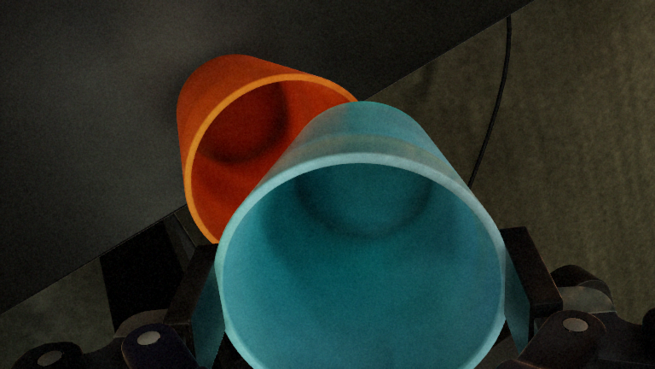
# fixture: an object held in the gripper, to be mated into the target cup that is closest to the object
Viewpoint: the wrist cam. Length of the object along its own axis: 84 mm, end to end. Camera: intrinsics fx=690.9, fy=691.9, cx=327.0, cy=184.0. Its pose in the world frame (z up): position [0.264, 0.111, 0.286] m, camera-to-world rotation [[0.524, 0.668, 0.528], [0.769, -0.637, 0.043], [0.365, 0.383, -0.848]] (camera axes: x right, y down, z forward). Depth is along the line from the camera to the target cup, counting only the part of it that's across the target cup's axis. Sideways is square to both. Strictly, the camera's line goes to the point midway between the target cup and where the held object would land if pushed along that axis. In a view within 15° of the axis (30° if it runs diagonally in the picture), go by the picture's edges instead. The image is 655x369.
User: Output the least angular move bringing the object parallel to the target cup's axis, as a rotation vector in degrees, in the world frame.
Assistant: [-20, 14, 0]
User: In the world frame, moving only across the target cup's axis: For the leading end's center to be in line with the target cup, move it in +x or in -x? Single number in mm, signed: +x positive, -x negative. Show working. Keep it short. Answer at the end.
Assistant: Move right ≈ -21.3 mm, along [-0.10, 1.00, 0.00]
Move away from the camera ≈ -12.7 mm, along [1.00, 0.10, 0.00]
x: -21.3 × -0.1 + -12.7 × 1.0 = -10.6 mm
Answer: -10.6
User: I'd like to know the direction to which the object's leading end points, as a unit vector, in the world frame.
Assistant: [0.24, 0.33, -0.91]
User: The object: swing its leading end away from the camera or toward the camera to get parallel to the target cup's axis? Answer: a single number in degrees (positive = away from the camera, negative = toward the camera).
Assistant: -17
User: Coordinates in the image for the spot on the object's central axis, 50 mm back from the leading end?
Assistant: (361, 233)
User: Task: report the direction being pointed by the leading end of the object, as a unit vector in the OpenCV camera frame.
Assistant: [0.05, -0.40, 0.92]
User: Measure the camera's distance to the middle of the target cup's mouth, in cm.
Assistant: 26.6 cm
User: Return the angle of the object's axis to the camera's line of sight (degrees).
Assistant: 22 deg
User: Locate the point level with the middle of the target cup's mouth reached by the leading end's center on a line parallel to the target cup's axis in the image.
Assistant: (345, 156)
